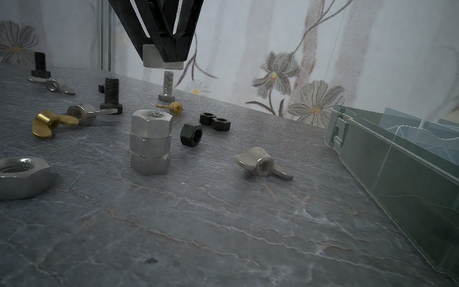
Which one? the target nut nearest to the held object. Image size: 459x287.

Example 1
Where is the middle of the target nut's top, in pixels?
(153, 113)
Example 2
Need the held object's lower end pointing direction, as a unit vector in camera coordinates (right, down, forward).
[-0.08, 0.95, 0.31]
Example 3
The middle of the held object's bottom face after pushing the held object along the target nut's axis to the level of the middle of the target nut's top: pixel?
(160, 113)
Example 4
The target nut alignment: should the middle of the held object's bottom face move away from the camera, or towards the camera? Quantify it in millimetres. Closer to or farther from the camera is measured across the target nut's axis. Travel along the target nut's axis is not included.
Can't tell exactly from this view: probably between 7.0 mm towards and 5.0 mm away. A closer look or another angle would help.
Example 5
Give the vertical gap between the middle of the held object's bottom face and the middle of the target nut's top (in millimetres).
29.3 mm
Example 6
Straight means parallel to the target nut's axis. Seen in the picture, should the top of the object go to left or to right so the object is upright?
right
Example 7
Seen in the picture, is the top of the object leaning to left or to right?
left
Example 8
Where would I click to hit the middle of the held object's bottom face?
(163, 68)
